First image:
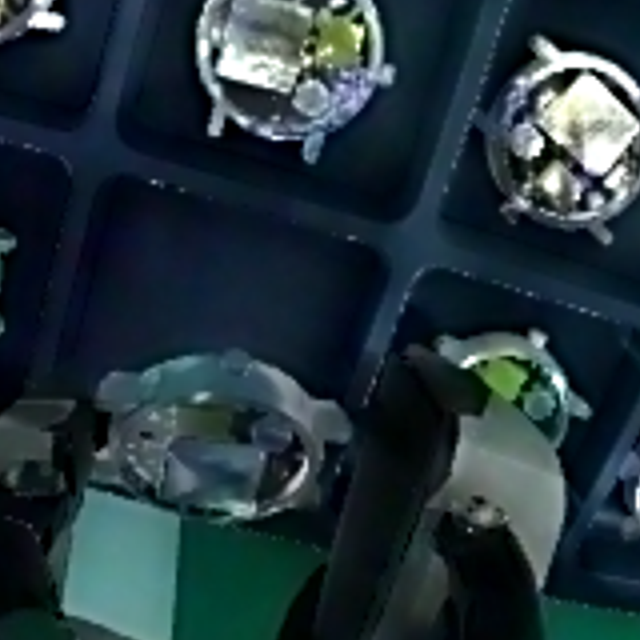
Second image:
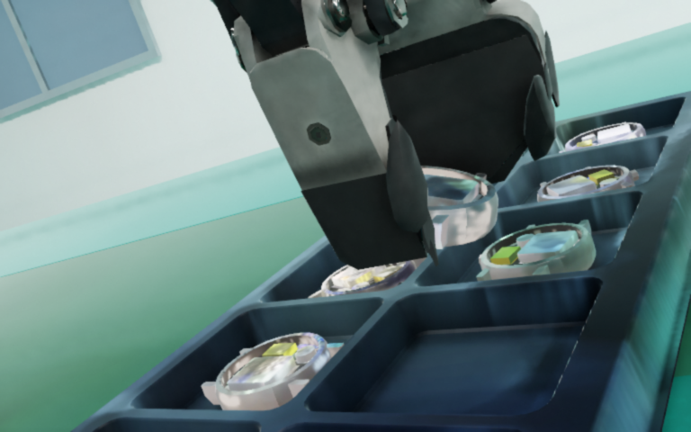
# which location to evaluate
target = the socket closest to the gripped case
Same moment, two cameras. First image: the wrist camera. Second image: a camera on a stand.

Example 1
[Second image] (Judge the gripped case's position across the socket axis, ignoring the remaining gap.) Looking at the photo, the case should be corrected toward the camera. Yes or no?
Yes
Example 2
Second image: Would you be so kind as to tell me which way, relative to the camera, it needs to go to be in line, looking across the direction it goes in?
Toward the camera
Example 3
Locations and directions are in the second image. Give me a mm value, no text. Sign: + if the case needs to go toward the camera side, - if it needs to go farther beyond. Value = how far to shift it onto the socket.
3
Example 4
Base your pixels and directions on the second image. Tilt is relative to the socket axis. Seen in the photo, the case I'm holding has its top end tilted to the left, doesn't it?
No
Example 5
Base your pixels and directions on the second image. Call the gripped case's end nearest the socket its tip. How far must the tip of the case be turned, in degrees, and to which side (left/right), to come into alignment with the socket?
20 degrees, right
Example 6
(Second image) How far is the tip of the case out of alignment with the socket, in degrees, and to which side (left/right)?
20 degrees, left
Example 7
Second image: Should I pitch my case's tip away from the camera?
No.
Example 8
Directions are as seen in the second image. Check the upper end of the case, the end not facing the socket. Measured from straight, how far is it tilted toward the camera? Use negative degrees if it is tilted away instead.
6°
